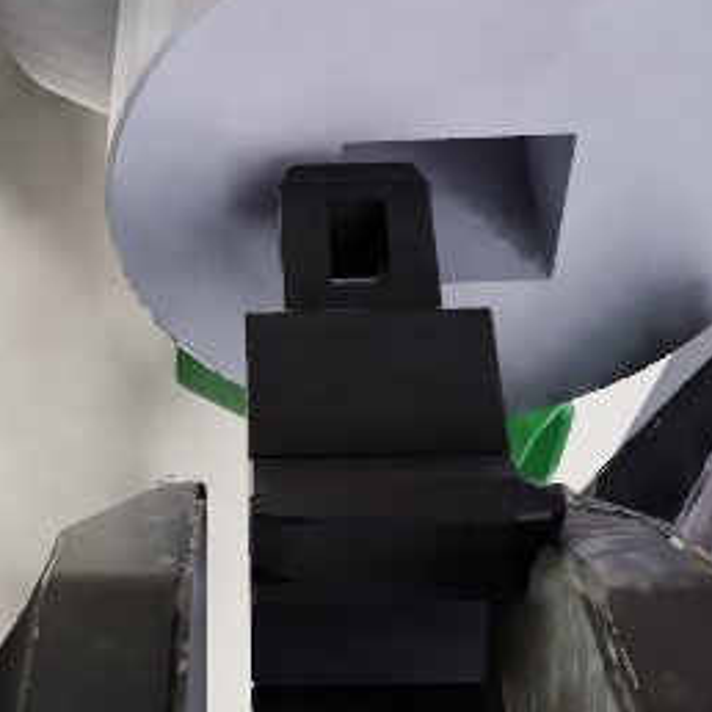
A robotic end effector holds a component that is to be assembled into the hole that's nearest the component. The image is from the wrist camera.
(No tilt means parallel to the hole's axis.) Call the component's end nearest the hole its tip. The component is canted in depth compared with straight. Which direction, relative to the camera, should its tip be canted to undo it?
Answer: Away from the camera
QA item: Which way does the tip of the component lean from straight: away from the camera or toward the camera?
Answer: The tip leans 5.2° toward the camera.
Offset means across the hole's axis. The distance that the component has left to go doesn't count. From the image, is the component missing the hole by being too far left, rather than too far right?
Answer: Yes
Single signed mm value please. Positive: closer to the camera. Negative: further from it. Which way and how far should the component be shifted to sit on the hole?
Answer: -5
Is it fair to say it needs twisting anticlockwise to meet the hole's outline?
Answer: Yes
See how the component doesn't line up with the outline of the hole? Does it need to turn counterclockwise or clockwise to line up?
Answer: counterclockwise
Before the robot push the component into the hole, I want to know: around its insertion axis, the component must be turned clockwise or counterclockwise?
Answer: Counterclockwise
